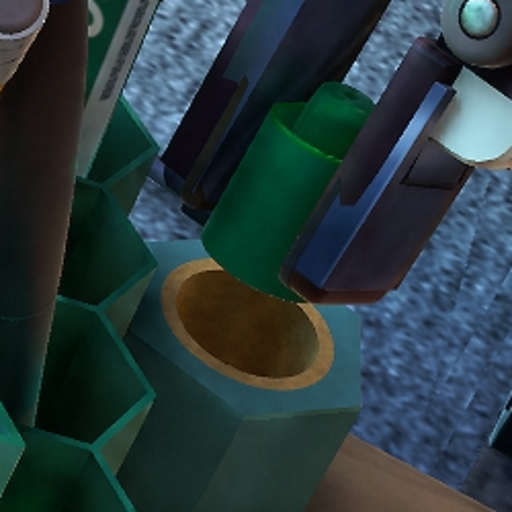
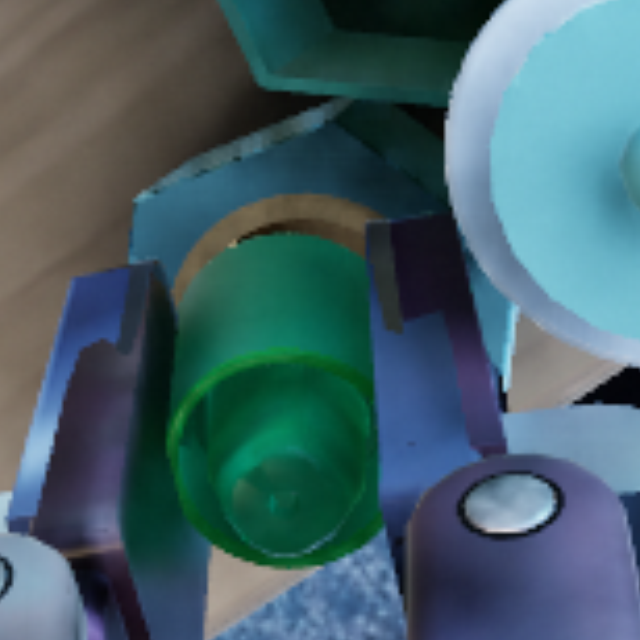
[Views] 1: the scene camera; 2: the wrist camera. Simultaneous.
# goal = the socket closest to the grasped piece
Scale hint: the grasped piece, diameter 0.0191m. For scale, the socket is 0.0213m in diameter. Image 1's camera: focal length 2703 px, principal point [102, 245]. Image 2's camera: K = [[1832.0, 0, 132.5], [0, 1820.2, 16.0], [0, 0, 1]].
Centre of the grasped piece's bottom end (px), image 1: [264, 264]
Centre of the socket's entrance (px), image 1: [247, 323]
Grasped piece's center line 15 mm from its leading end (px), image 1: [312, 171]
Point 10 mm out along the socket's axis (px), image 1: [275, 270]
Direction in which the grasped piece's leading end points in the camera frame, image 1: [-0.40, 0.83, 0.39]
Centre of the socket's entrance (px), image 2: [308, 337]
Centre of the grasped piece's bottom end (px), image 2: [289, 340]
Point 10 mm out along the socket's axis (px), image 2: [290, 366]
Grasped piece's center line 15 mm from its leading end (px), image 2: [287, 424]
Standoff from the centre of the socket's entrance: 11 mm
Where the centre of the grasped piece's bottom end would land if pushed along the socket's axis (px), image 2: [310, 308]
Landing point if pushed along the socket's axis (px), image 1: [233, 324]
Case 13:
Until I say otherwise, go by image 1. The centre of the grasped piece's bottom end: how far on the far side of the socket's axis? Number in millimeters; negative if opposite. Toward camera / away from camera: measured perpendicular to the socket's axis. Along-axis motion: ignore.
-2
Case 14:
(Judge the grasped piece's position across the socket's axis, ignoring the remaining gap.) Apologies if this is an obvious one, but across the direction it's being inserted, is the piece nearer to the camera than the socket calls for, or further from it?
nearer
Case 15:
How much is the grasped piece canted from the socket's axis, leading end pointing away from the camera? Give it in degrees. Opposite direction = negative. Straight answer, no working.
-13
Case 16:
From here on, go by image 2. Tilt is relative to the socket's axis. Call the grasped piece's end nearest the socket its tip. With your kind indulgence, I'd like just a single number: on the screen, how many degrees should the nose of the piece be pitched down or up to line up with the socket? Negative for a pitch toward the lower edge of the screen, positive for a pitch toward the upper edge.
-10°
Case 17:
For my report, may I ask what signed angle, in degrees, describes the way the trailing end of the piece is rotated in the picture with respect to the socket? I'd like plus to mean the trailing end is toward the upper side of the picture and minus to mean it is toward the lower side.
-10°
